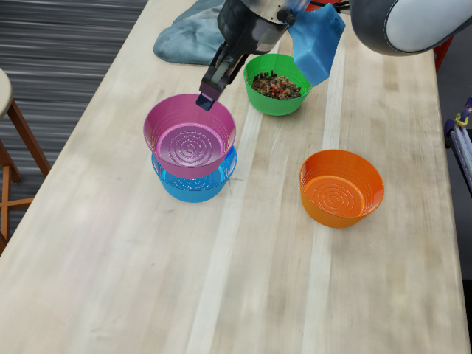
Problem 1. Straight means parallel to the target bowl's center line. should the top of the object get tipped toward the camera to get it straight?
no

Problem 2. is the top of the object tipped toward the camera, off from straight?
yes

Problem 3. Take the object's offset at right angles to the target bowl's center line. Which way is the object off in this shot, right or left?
It's off to the left.

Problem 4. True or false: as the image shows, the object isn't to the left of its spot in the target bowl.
False
